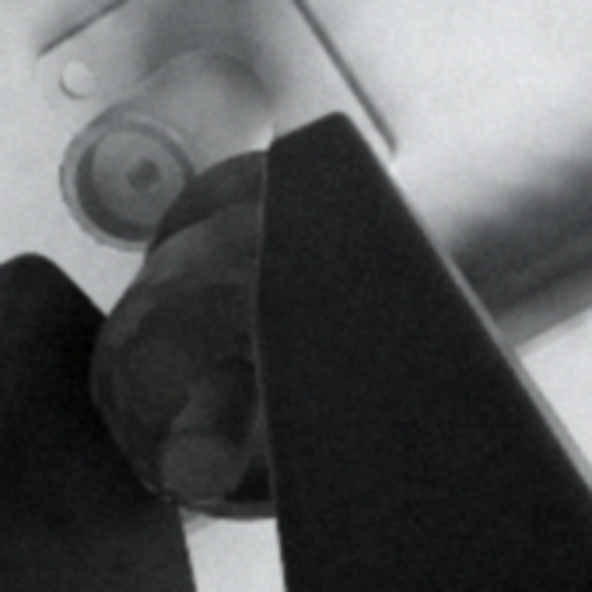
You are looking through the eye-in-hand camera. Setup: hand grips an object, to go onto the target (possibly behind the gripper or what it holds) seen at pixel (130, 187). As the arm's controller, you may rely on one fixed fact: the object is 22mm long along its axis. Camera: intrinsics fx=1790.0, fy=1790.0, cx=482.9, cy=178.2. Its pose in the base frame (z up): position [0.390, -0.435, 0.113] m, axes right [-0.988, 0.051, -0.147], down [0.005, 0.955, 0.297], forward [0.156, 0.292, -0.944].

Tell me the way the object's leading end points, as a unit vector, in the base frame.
[0.08, -0.02, -1.00]
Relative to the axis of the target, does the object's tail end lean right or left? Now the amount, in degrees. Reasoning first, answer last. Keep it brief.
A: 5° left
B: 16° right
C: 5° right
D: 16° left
Leading end at (288, 274)
20 mm back along its center line: (209, 444)
If it were straight, that would be at (172, 435)
The difference has a component of 36.4 px right
At about 22.43 px/mm, that's 36.4 / 22.43 = 1.6 mm
Its tail end leans asin(1.6 / 20) = 5° that way, so its leading end points left
So: C
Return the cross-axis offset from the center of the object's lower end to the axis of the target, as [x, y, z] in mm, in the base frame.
[8.9, -4.5, 0.0]
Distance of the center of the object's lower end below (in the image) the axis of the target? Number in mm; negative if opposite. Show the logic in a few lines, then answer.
Leading end at (288, 274), target at (130, 187)
Gap along the axis ≈ 1.5 mm
Pushed straight on, it lands at (294, 265)
Its miss has a component of 69.6 px toward the bottom of the picture
Scale that way ≈ 17.36 px/mm
Offset = 69.6 / 17.36 = 4.0 mm
So: +4.0
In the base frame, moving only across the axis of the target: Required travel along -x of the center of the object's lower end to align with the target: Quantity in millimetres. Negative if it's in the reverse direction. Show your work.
Move right ≈ -9.1 mm, along [-1.00, 0.05, 0.00]
Move toward the bottom of the picture ≈ -4.0 mm, along [0.05, 1.00, 0.00]
x: -9.1 × -1.0 + -4.0 × 0.05 = 8.9 mm
So: -8.9
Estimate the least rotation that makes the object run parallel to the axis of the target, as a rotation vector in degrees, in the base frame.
[1, 5, 0]
